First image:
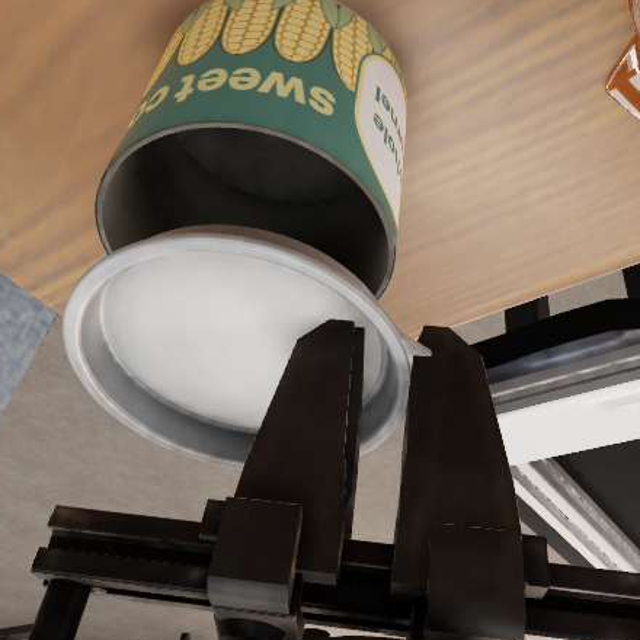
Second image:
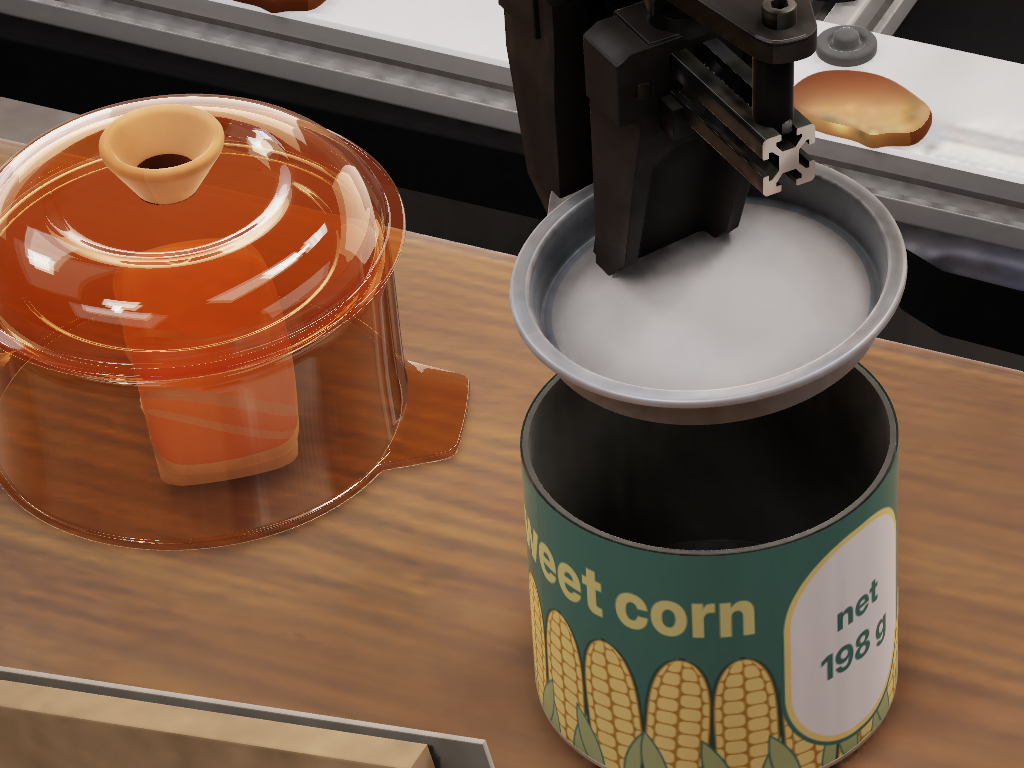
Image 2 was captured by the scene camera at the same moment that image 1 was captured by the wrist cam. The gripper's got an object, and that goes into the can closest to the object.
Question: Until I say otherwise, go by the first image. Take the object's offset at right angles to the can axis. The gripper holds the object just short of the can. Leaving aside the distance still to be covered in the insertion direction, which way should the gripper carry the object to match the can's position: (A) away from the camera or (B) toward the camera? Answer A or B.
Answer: B
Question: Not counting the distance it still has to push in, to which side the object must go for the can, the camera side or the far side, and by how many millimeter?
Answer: To the camera side, 2.4 mm.
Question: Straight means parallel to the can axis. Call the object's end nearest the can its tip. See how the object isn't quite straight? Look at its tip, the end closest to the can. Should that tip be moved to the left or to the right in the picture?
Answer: Left
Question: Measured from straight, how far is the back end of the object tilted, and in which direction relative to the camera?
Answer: 5°, toward the camera
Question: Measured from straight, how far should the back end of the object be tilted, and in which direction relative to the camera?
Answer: 5°, away from the camera
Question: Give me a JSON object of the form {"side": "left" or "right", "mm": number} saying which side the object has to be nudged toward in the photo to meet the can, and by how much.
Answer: {"side": "left", "mm": 5.0}
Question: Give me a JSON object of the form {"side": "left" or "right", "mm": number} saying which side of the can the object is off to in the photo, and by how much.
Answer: {"side": "right", "mm": 5.0}
